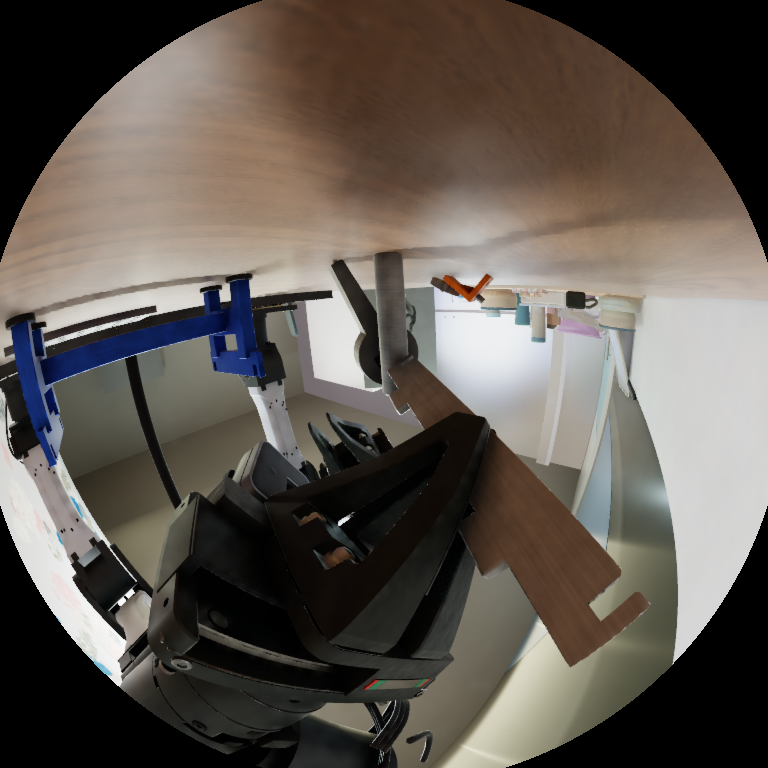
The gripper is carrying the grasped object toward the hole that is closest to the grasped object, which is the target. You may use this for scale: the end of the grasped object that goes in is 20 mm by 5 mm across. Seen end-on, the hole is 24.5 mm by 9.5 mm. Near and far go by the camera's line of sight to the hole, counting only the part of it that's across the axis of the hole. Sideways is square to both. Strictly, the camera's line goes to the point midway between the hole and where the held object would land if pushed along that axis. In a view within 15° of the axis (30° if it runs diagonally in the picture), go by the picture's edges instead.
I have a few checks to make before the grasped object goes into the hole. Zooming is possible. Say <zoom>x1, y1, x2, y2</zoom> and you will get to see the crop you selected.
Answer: <zoom>340, 320, 440, 420</zoom>
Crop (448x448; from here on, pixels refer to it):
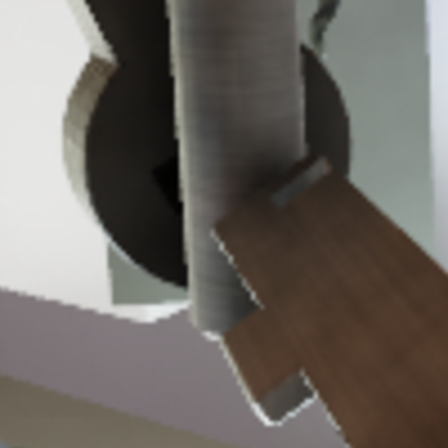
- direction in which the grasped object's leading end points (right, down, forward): [-0.19, -0.35, 0.92]
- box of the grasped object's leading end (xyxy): [208, 148, 331, 251]
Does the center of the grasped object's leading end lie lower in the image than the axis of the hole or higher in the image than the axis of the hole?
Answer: lower
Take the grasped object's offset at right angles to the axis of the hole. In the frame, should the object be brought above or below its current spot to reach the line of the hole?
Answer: Above
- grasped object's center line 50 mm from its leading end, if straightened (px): (411, 289)
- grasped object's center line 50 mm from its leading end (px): (374, 324)
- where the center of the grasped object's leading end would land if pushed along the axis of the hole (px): (217, 166)
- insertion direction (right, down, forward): [-0.27, -0.27, 0.92]
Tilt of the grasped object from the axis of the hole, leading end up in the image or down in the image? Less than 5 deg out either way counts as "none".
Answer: up
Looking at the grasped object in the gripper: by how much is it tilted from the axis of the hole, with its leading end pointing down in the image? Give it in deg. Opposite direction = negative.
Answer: -6.5
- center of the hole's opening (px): (222, 156)
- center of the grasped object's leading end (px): (270, 199)
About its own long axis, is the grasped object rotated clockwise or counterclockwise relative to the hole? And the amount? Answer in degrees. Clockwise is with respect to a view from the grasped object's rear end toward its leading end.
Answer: counterclockwise, 7.3 deg
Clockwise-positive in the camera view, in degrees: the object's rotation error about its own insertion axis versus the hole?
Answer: -7.3°
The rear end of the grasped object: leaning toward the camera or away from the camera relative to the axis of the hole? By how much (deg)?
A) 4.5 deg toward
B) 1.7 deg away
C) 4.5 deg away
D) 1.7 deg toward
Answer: D
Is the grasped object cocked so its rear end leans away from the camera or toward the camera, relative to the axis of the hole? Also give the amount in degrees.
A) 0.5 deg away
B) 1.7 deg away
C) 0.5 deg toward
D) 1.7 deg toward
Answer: D
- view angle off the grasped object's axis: 22.1 deg
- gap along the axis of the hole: 28 mm
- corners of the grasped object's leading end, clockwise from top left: (208, 226), (314, 148), (331, 173), (227, 251)
